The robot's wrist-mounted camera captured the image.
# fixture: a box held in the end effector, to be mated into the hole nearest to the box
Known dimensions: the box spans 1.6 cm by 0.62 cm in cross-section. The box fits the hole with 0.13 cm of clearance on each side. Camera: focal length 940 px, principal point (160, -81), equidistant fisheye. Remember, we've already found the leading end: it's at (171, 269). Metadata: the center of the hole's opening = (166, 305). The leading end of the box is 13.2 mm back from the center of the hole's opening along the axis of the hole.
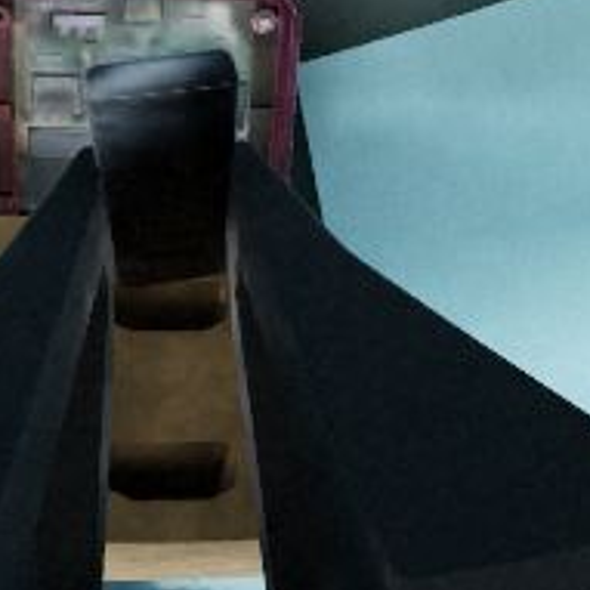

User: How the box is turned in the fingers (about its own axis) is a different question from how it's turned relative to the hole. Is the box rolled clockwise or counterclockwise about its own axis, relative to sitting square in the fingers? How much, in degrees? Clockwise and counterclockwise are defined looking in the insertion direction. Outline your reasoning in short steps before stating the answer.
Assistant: Across its leading end, its midline runs from (114, 277) to (226, 261)
Square in the fingers, that would run from (114, 271) to (227, 266)
So it's rolled about 7° counterclockwise
=> 7° counterclockwise

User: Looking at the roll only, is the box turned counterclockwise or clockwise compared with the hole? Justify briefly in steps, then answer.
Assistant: Across its leading end, its midline runs from (114, 277) to (226, 261)
Matched to the hole, that would run from (114, 271) to (227, 267)
So it's rolled about 7° counterclockwise
=> counterclockwise

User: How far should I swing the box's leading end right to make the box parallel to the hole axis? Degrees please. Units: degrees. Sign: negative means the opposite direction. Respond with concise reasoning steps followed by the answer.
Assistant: Leading end at (171, 269)
30 mm back along its center line: (165, 155)
If it were straight, that would be at (183, 151)
The difference has a component of 17.5 px left
At about 8.69 px/mm, that's 17.5 / 8.69 = 2.0 mm
Its rear end leans asin(2.0 / 30) = 4° that way, so its leading end points right
=> -4
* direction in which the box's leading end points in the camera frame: [0.03, 0.74, 0.68]
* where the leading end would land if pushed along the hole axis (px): (166, 308)
